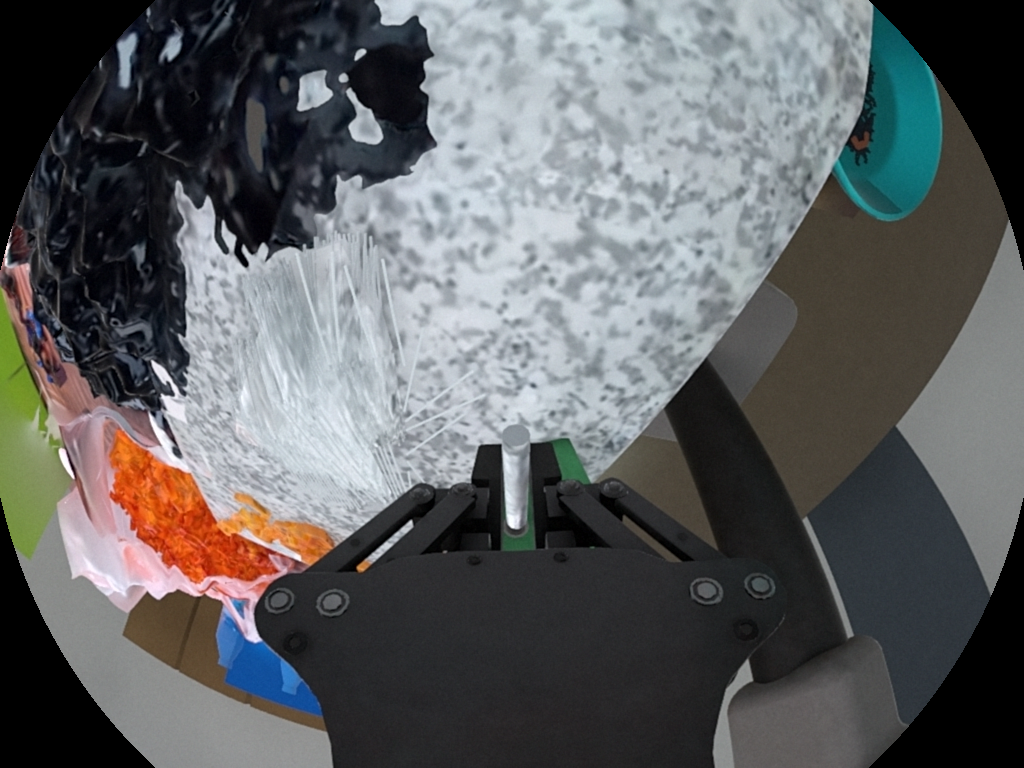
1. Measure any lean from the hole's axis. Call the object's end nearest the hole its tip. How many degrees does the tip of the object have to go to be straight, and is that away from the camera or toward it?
5°, toward the camera

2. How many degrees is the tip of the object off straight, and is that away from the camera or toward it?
5°, away from the camera

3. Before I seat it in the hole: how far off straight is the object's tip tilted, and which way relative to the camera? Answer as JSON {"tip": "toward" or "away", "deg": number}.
{"tip": "away", "deg": 5}

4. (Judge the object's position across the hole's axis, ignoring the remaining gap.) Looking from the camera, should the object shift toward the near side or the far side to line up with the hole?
Far side
